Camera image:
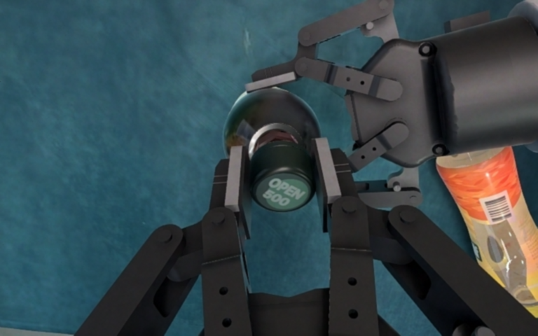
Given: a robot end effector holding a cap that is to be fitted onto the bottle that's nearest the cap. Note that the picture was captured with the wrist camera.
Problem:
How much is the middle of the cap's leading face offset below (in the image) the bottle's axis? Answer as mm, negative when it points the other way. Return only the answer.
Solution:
0
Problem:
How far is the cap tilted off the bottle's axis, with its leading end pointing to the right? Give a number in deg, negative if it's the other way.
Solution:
1
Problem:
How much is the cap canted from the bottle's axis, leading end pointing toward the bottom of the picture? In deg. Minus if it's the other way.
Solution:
-27
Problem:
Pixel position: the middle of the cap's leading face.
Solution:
(280, 164)
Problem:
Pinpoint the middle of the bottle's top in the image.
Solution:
(278, 158)
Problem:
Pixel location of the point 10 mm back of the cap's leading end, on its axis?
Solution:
(282, 179)
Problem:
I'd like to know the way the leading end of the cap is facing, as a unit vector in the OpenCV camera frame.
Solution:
[-0.02, -0.68, 0.74]
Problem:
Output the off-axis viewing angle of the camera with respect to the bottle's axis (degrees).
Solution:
14
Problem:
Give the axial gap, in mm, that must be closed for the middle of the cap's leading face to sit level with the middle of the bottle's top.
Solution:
Unclear from nearly end-on: probably 0 to 16 mm. A side view would help.
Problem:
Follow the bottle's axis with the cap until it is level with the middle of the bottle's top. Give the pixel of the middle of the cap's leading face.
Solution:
(279, 159)
